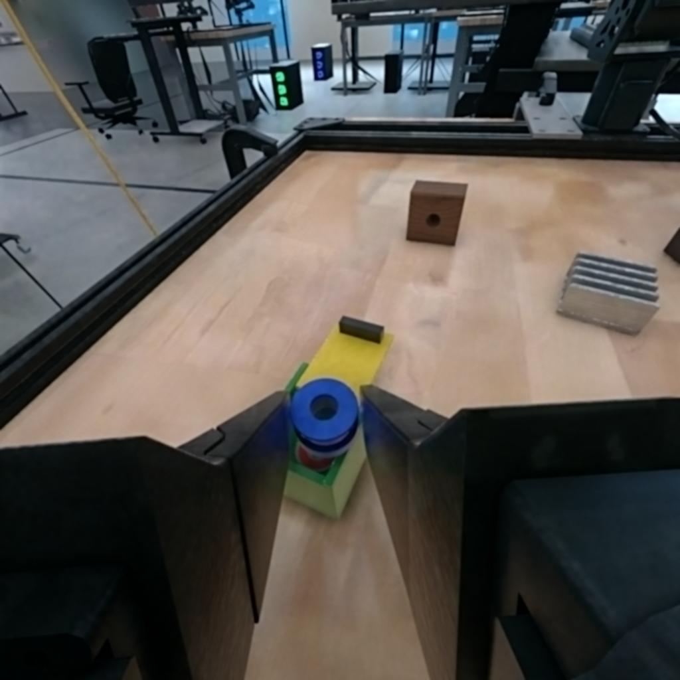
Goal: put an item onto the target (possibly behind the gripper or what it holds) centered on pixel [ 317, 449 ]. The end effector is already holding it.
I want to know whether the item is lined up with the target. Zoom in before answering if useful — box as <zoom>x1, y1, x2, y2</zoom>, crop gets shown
<zoom>200, 360, 420, 580</zoom>
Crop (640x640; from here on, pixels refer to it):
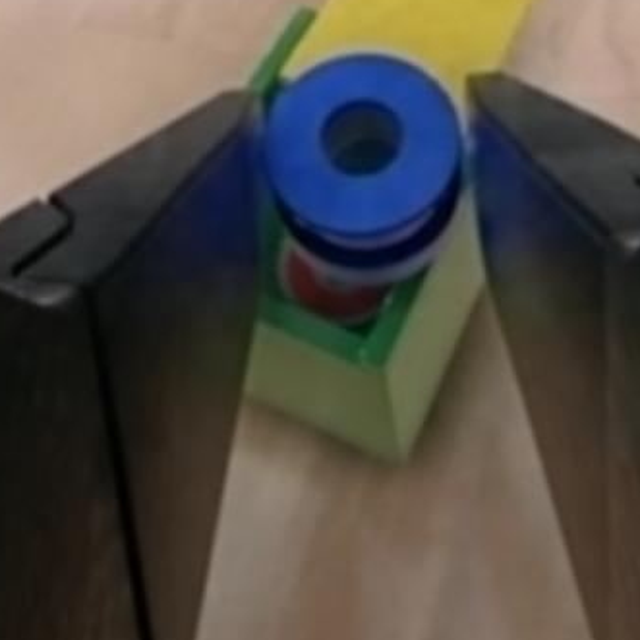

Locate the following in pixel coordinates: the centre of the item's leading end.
[370, 194]

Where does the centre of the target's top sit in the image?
[343, 261]

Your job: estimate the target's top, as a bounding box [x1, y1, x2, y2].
[275, 199, 412, 329]

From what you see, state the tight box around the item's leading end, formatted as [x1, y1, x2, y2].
[280, 113, 461, 285]

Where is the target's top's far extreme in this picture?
[333, 201]

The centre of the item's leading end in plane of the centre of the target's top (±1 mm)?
no

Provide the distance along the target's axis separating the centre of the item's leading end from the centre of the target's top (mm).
31.3 mm

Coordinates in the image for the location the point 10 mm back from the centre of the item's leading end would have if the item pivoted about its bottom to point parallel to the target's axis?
[362, 144]

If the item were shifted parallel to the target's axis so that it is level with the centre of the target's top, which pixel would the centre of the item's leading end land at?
[389, 315]

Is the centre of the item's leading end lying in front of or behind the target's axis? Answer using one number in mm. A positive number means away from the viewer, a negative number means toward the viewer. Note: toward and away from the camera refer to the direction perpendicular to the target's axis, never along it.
-9.0

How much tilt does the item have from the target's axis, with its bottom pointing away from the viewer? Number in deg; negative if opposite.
7

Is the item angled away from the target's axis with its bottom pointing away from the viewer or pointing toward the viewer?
away

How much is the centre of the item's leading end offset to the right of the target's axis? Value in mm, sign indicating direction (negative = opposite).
4.7
